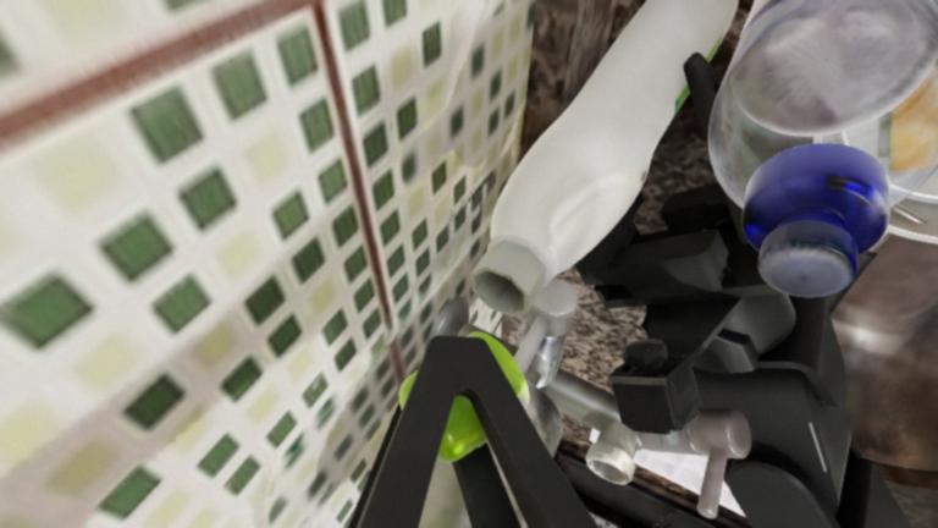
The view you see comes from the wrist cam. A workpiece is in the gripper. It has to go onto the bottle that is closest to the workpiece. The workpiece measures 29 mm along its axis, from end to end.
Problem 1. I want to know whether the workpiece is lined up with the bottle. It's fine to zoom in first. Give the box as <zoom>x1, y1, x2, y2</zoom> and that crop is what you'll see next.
<zoom>420, 240, 640, 460</zoom>
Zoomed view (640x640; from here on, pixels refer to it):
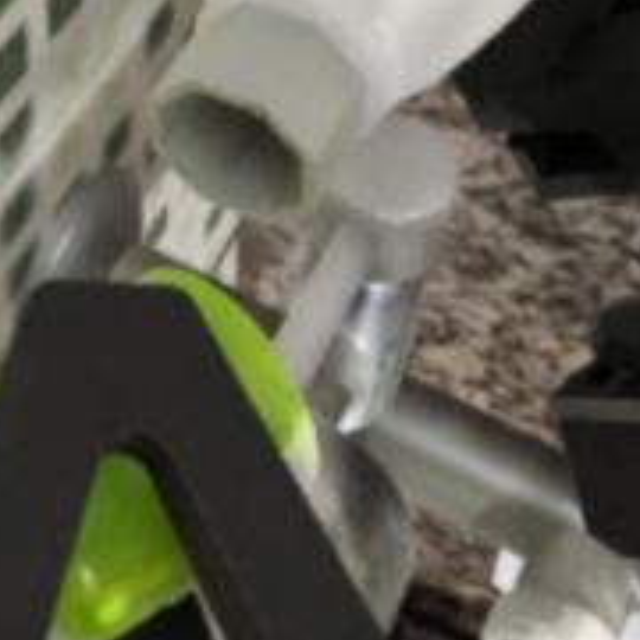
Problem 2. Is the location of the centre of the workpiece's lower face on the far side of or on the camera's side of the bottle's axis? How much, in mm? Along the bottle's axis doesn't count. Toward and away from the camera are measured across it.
5.3 mm to the far side
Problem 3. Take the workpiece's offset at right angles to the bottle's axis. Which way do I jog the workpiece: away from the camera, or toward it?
toward
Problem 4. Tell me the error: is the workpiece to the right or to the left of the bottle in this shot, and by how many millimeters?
To the right, 11.8 millimeters
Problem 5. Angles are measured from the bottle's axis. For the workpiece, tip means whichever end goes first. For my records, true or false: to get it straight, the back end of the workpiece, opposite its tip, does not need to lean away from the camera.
False
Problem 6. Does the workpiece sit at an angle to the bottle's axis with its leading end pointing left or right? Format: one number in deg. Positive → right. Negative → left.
22
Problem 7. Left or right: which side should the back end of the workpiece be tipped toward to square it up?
Right
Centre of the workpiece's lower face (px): (224, 382)
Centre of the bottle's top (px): (229, 155)
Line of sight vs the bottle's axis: 56 degrees
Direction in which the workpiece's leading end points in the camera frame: [0.76, -0.40, 0.51]
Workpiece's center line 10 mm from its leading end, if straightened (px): (176, 465)
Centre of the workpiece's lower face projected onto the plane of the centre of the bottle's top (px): (309, 236)
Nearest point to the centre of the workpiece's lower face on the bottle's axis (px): (136, 296)
